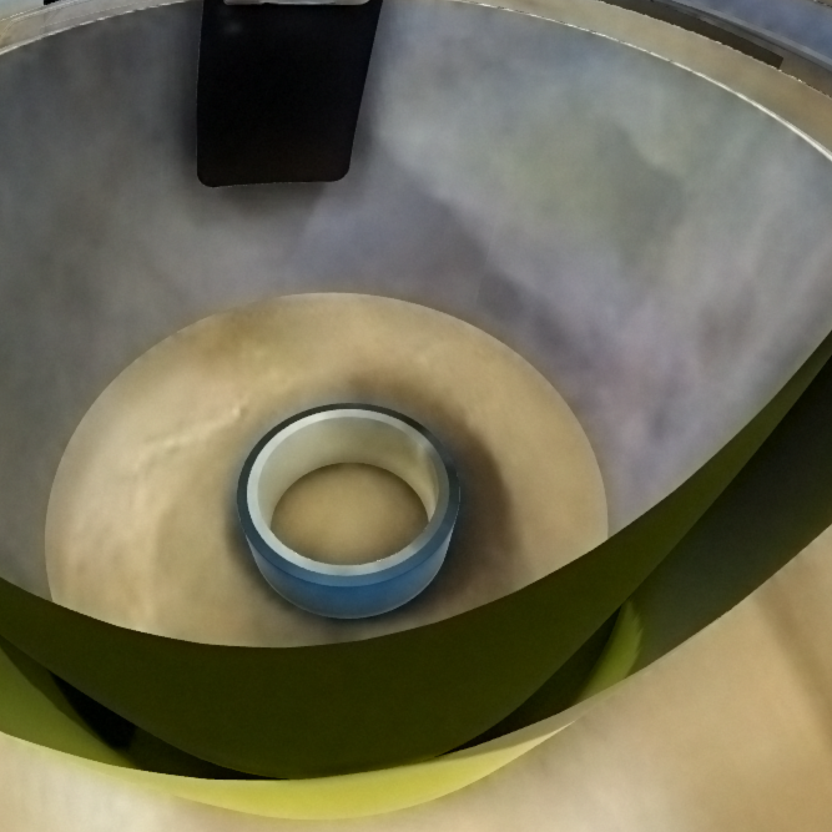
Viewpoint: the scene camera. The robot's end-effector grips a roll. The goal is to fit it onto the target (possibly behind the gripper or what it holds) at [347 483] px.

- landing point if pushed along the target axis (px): [324, 509]
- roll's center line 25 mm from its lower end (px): [311, 307]
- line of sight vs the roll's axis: 38°
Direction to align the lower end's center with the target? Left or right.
right
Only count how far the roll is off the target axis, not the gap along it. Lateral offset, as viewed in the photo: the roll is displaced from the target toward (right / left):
Left
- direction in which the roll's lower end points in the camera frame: [-0.21, 0.55, 0.81]
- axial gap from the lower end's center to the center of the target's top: 11 mm
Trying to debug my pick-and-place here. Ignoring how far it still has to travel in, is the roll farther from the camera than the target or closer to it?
Closer
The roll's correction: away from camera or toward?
Away from the camera.
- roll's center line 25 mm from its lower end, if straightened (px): [309, 306]
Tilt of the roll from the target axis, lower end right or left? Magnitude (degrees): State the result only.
0°
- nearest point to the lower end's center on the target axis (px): [345, 437]
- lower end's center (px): [319, 464]
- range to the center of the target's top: 8.4 cm
